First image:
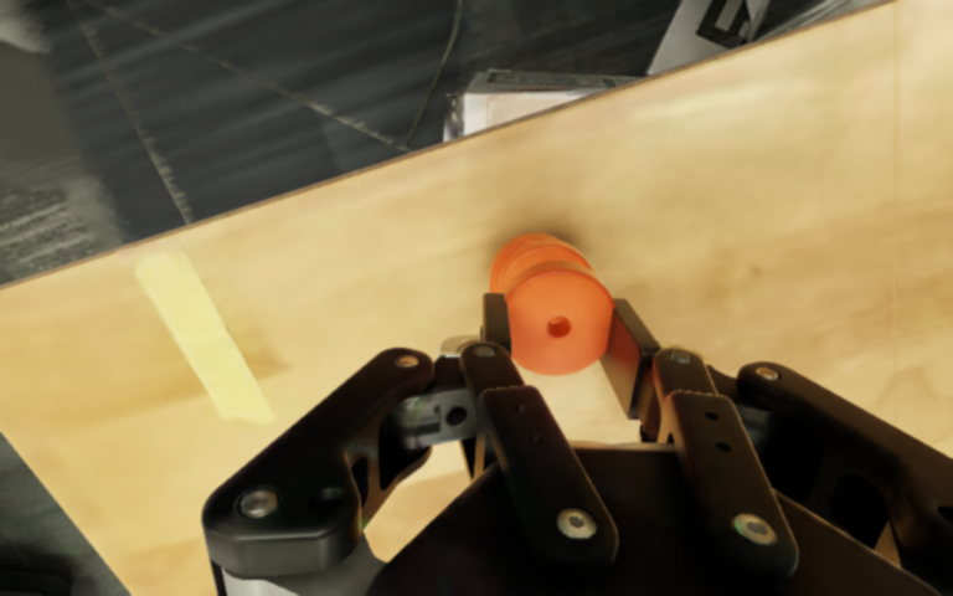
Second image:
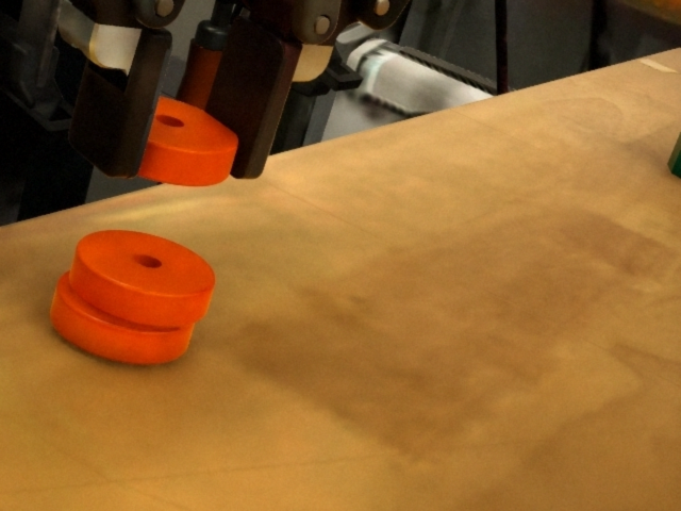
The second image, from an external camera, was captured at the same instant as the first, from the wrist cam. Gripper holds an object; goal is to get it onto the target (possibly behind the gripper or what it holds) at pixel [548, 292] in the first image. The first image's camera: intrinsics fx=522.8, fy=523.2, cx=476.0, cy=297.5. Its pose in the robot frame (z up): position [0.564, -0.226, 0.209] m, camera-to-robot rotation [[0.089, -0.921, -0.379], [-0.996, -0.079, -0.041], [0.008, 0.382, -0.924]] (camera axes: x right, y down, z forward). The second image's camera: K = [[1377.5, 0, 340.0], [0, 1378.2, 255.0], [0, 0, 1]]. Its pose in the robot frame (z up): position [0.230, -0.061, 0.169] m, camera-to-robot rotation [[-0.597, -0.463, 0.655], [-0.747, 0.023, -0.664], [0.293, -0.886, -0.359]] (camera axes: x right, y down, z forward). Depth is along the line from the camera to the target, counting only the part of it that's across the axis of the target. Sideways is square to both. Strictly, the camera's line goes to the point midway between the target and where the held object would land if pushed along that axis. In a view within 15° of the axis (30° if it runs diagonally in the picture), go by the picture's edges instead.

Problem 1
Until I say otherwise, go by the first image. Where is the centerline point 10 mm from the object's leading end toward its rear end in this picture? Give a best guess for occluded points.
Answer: x=558, y=325
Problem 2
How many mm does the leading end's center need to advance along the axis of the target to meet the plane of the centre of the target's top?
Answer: 27.6 mm
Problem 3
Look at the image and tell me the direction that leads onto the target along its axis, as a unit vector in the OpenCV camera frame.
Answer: [-0.01, -0.38, 0.92]
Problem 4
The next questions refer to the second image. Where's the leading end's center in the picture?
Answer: x=158, y=157
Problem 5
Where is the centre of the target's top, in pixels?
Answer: x=147, y=260
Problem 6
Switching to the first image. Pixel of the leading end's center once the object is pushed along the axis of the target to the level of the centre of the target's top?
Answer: x=543, y=282
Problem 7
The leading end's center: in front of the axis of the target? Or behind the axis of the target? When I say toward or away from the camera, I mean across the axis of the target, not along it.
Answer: in front
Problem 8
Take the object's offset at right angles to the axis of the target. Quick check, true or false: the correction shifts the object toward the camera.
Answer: False
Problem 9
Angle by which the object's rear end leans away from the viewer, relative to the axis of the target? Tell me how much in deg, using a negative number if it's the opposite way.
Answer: 0.5
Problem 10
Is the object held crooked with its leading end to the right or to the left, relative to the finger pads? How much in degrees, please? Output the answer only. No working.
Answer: right, 0.5°
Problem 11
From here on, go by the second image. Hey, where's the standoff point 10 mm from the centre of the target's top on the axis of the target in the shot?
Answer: x=157, y=226
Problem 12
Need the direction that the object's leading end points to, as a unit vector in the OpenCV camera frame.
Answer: [-0.30, 0.88, 0.37]
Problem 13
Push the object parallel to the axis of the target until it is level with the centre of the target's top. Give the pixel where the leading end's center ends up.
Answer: x=132, y=253
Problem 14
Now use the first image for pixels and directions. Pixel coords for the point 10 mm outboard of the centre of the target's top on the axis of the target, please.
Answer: x=551, y=302
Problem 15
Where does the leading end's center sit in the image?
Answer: x=553, y=312
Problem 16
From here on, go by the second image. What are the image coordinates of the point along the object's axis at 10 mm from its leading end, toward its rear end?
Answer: x=168, y=120
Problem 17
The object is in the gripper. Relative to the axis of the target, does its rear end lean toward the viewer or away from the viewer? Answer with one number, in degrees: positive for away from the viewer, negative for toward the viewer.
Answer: -0.7
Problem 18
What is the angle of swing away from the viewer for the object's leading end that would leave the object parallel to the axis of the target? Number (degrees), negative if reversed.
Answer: -0.7
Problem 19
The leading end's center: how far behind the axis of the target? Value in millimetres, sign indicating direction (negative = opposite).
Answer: 1.6
